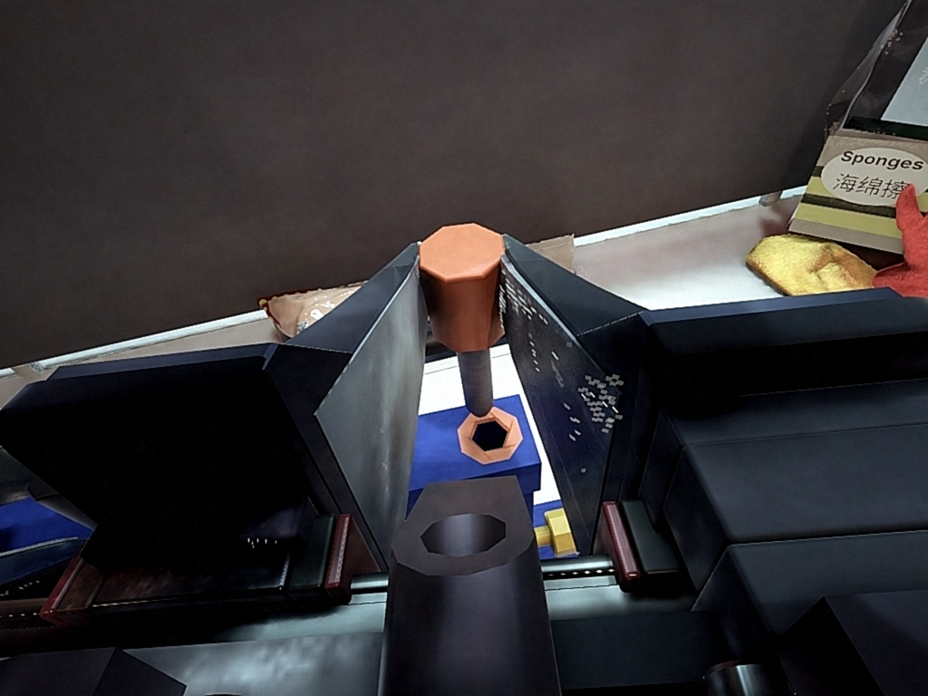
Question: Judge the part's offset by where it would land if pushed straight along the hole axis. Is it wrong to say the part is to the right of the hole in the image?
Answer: Yes
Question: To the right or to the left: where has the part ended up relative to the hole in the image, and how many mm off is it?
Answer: To the left, 2 mm
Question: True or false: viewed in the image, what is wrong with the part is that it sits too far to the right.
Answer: False
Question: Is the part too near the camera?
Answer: No
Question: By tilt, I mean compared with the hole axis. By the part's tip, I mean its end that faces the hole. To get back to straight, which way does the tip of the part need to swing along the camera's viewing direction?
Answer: Toward the camera
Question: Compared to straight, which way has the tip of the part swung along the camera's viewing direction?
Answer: Away from the camera
